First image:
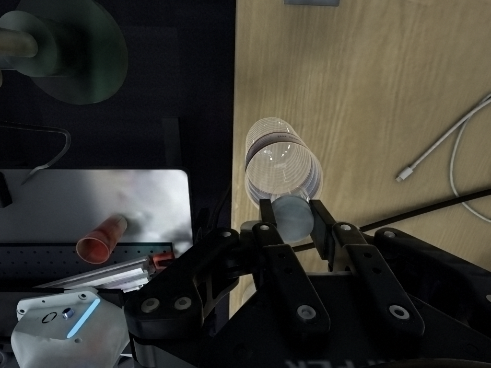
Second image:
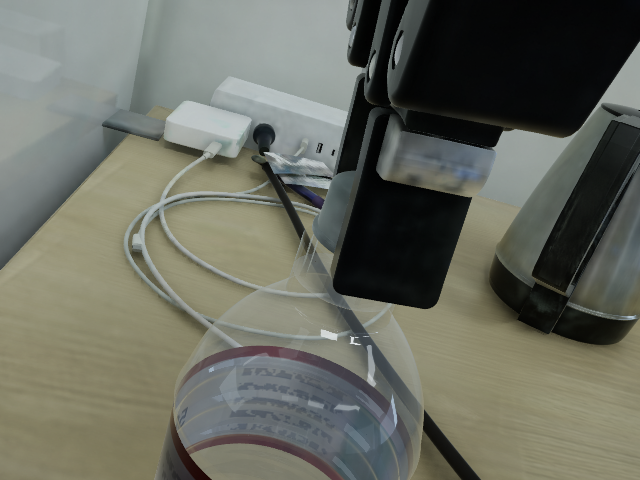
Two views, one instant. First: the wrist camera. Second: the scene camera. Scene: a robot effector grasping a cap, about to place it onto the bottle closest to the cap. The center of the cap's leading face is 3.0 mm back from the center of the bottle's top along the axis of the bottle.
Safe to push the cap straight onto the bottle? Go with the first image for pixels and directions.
No. Move the cap 3 mm right and 2 mm to the near side. Then slide it straight on.
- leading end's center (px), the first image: (289, 214)
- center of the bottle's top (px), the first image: (292, 208)
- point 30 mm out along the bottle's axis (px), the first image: (301, 234)
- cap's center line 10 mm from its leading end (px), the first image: (291, 223)
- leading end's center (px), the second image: (374, 244)
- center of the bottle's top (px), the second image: (356, 248)
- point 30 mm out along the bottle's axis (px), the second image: (399, 123)
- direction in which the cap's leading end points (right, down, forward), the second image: [-0.28, 0.88, 0.39]
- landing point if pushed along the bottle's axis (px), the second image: (370, 256)
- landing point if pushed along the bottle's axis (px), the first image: (288, 212)
